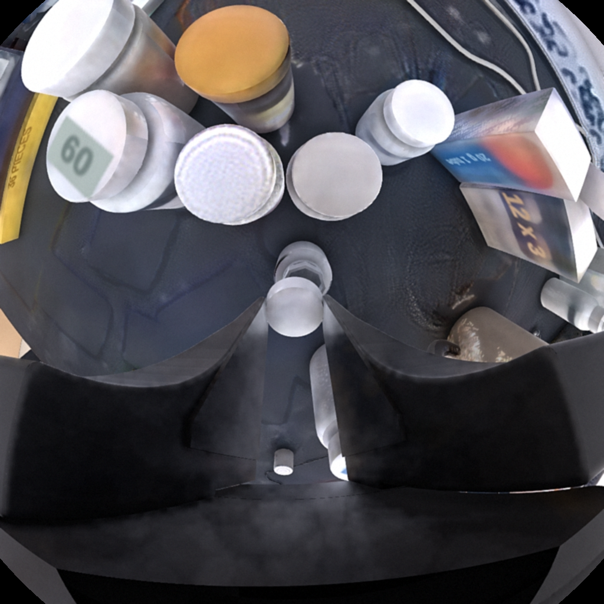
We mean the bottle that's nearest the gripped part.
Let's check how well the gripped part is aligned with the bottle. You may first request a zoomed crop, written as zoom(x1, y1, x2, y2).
zoom(210, 250, 330, 370)
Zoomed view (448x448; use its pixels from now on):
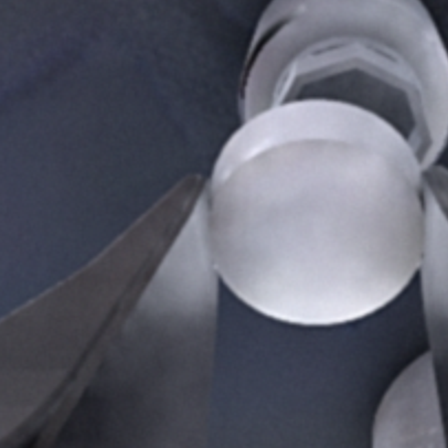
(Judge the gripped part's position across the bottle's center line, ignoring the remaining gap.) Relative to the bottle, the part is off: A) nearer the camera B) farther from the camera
B
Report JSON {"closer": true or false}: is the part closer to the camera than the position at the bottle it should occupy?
{"closer": false}
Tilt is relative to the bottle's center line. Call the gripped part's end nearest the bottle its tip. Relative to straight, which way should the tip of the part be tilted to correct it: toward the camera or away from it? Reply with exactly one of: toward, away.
away
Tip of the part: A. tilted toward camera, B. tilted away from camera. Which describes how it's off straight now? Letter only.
A
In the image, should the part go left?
No
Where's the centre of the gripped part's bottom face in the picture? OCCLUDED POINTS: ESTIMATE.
(317, 191)
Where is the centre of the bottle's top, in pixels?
(350, 136)
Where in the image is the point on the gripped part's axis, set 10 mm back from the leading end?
(317, 233)
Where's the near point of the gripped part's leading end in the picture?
(312, 95)
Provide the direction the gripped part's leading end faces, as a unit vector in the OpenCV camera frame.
[-0.03, -0.51, 0.86]
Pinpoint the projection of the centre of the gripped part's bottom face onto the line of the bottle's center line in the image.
(352, 155)
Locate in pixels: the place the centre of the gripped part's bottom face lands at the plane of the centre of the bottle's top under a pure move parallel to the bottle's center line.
(317, 171)
